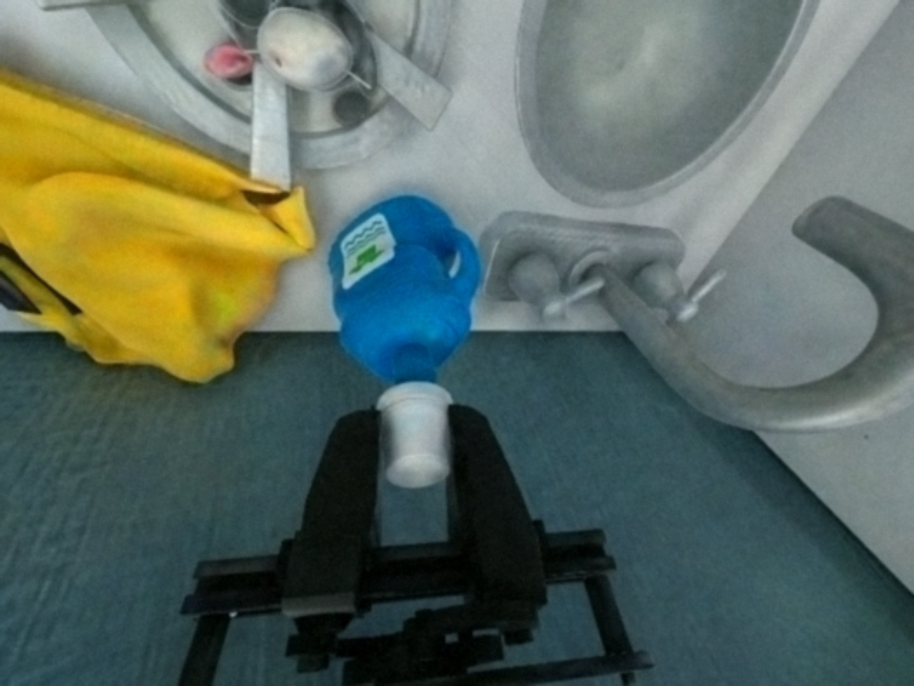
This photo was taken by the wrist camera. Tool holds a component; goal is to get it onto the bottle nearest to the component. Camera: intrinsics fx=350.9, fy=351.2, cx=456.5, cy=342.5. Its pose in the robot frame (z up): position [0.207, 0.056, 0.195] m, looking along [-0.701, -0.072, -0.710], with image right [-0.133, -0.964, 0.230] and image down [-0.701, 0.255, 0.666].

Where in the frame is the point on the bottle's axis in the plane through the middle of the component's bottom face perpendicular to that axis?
(421, 408)
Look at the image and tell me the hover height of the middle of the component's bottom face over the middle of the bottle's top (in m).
0.0125 m
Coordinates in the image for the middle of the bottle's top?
(416, 381)
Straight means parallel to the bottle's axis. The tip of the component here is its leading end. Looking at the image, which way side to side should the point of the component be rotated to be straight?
Left
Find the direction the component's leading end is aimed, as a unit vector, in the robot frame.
[-0.01, -0.11, -0.99]
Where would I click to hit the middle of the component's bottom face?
(415, 405)
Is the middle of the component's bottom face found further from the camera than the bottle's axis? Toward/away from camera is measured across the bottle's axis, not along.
no
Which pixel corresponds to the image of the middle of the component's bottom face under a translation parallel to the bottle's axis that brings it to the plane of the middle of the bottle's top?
(410, 377)
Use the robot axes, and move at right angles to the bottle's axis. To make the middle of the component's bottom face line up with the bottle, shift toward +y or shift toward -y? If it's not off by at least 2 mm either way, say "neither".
neither
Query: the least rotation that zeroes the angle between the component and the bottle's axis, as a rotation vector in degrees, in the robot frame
[6, -1, 0]
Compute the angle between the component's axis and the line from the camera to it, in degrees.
53 degrees
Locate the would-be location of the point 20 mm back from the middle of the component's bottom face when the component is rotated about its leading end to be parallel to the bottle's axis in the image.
(425, 459)
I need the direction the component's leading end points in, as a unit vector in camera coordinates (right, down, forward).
[-0.12, -0.68, 0.72]
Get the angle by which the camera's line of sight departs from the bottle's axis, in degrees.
49 degrees
